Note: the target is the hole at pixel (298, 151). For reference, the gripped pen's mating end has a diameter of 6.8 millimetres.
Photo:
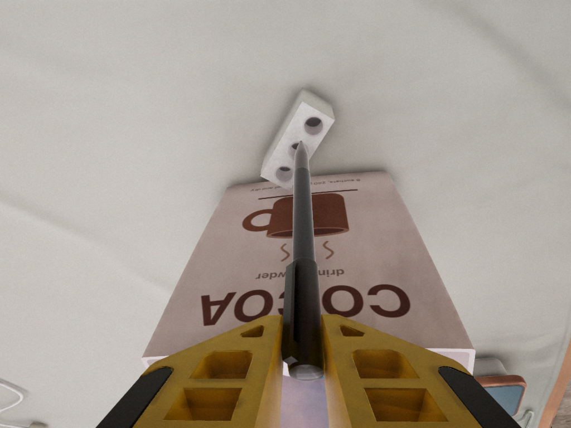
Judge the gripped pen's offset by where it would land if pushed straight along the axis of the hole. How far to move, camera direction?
9.0 mm away from the camera.
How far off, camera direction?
9.0 mm too close to the camera.
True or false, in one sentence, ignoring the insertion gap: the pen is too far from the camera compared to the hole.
False, it is not too far from the camera.
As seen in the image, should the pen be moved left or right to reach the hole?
Left
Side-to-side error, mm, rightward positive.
1.7 mm
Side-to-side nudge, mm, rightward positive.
-1.7 mm
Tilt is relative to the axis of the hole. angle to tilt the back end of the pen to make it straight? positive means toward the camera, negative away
+4°
